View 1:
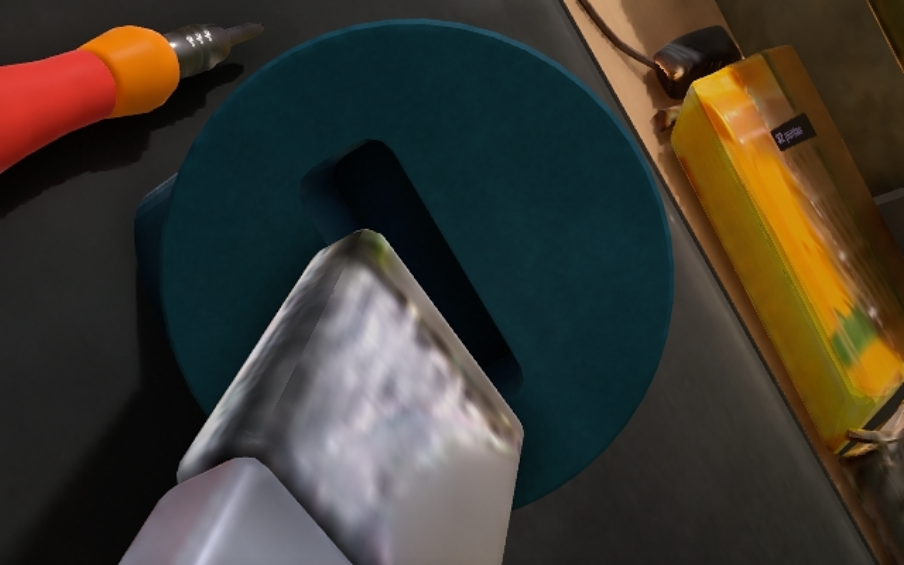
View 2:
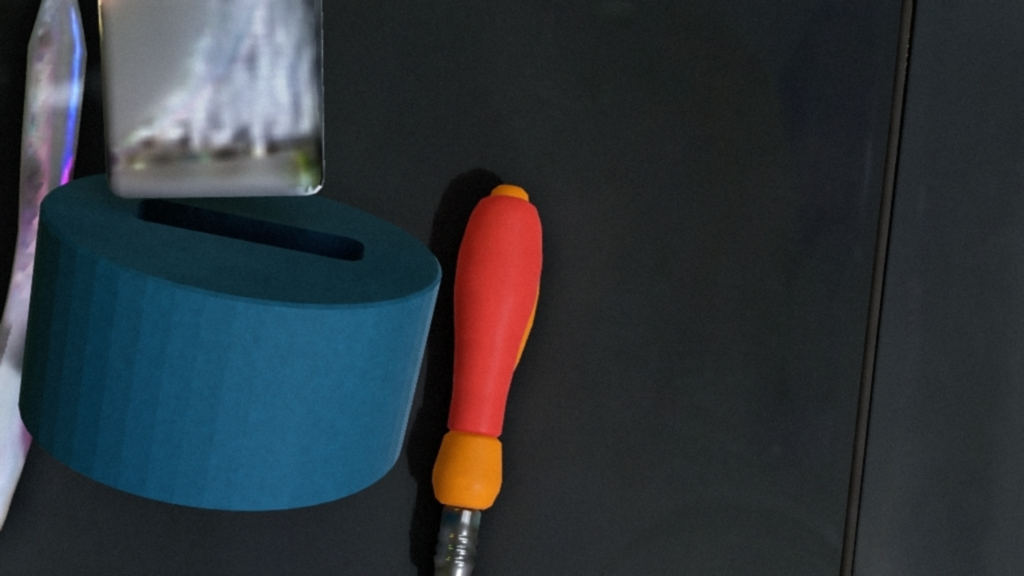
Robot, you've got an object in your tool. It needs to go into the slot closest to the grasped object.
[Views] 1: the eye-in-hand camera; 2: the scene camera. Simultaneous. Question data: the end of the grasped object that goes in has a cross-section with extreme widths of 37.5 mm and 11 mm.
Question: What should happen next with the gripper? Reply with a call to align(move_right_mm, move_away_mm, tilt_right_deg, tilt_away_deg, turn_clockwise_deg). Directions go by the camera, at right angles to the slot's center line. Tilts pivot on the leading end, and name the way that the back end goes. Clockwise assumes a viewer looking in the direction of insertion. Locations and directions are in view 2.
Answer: align(6.7, -2.0, 11, -16, 1)
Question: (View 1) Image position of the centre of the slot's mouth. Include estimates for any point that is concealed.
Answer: (412, 286)
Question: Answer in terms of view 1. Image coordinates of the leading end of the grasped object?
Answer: (426, 341)
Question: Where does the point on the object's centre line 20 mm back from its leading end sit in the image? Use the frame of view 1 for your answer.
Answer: (393, 434)
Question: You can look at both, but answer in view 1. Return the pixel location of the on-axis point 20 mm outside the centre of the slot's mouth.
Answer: (394, 318)
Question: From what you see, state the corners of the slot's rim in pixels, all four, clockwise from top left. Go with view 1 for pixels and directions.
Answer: (288, 182), (378, 127), (533, 387), (443, 436)
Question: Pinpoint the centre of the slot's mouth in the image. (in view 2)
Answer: (252, 229)
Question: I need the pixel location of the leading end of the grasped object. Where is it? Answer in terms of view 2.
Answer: (218, 197)
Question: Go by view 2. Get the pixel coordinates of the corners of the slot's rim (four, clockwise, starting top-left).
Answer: (144, 196), (365, 240), (363, 263), (126, 217)
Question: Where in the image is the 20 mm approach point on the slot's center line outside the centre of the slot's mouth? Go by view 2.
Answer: (270, 121)
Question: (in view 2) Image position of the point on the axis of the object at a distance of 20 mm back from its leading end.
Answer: (214, 84)
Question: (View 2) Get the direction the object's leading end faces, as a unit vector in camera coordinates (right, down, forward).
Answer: [0.01, 1.00, 0.08]
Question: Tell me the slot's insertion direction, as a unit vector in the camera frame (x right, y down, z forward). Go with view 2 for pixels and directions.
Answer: [-0.24, 0.92, 0.30]
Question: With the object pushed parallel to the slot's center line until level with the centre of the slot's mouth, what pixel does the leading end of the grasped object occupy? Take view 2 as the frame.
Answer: (214, 219)
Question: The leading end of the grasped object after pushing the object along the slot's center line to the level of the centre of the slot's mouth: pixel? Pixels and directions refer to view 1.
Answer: (429, 334)
